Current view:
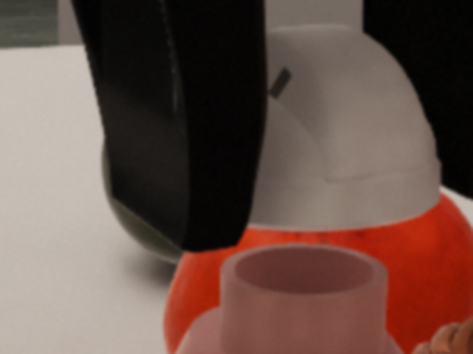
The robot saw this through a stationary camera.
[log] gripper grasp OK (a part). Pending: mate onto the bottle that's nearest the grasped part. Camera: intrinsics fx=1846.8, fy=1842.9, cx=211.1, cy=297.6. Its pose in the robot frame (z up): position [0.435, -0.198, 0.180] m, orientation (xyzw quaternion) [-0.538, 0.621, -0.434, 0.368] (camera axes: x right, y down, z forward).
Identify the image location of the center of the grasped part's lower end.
[311, 204]

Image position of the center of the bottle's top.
[303, 269]

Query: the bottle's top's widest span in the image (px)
166

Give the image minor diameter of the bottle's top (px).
56

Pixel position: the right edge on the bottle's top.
[388, 272]

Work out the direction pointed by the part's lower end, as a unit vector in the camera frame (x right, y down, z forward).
[0.02, 0.96, 0.26]

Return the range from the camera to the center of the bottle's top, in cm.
21.0 cm

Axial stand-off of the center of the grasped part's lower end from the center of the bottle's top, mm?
9.0 mm

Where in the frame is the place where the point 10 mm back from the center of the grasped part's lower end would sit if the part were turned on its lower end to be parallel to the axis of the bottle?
[313, 116]

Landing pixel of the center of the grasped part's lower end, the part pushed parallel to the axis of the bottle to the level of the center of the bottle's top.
[308, 280]

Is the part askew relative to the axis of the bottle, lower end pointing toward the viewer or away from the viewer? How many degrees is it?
5 deg toward

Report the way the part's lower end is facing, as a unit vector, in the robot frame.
[-0.10, -0.01, -1.00]

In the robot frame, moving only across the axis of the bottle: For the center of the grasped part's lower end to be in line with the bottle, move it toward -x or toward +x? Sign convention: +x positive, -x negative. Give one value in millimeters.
3.7

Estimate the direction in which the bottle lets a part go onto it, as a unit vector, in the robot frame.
[0.00, 0.00, -1.00]

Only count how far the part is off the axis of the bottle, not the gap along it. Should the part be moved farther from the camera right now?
Yes

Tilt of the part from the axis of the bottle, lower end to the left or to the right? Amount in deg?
2 deg right
